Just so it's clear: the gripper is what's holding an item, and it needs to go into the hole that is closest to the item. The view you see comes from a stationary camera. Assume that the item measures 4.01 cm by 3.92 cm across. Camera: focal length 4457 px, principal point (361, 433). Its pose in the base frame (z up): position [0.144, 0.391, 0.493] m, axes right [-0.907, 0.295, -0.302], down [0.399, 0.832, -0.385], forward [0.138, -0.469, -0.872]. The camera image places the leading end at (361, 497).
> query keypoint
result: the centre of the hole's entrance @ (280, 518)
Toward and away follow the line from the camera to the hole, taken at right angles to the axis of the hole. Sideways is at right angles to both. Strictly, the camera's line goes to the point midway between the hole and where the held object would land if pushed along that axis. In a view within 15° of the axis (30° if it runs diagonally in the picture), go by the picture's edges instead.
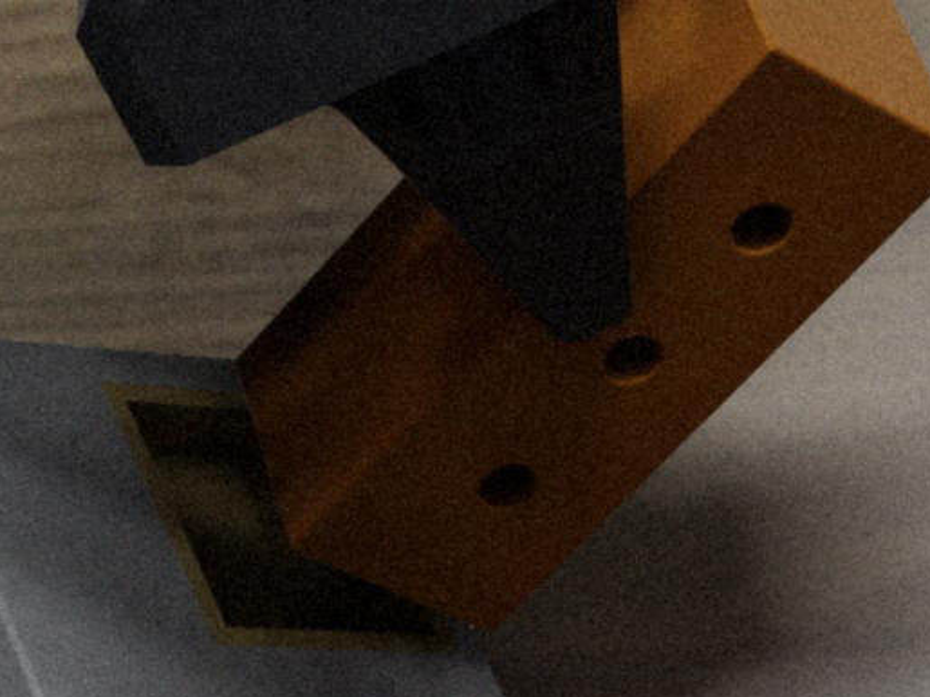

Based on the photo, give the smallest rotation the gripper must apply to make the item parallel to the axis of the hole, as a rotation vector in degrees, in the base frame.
[-3, 8, -3]

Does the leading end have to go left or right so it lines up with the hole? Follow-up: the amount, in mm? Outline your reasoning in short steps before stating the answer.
Leading end at (361, 497), hole at (280, 518)
Gap along the axis ≈ 7.7 mm
Pushed straight in, it lands at (333, 528)
Its miss has a component of 46.0 px right
Scale that way ≈ 6.76 px/mm
Offset = 46.0 / 6.76 = 6.8 mm
So: left, 6.8 mm

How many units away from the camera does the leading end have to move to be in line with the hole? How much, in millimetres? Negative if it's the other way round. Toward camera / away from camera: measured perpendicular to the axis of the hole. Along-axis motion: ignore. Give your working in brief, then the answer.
Leading end at (361, 497), hole at (280, 518)
Gap along the axis ≈ 7.7 mm
Pushed straight in, it lands at (333, 528)
Its miss has a component of 27.0 px farther from the camera
Scale that way ≈ 3.95 px/mm
Offset = 27.0 / 3.95 = 6.8 mm
So: -6.8

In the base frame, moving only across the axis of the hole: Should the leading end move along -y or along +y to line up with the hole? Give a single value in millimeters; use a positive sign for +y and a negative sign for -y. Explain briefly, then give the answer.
Move right ≈ -6.8 mm, along [-0.41, 0.78, -0.48]
Move farther from the camera ≈ -6.8 mm, along [-0.40, -0.62, -0.67]
y: -6.8 × 0.78 + -6.8 × -0.62 = -1.1 mm
So: -1.1

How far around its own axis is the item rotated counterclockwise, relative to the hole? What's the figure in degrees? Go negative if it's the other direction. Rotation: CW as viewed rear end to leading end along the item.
-15

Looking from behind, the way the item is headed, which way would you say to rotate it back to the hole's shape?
Counterclockwise.

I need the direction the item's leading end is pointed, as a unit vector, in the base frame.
[0.88, 0.15, -0.44]

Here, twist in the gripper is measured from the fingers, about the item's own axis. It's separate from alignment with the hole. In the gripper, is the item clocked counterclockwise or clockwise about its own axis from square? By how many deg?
counterclockwise, 19°

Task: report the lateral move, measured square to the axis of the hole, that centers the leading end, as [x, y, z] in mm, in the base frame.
[5.5, -1.0, 7.9]

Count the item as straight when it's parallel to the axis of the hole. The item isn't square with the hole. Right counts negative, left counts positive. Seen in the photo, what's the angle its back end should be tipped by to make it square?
2°

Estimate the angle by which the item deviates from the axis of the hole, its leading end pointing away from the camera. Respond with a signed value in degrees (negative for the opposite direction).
-8

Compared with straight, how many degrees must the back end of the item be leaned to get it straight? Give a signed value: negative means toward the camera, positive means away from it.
-8°

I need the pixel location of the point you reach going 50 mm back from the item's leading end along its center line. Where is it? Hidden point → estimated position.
(579, 271)

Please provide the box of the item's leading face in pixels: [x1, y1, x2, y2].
[231, 360, 492, 635]

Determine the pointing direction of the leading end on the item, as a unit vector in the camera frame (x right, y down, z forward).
[-0.62, 0.65, 0.44]
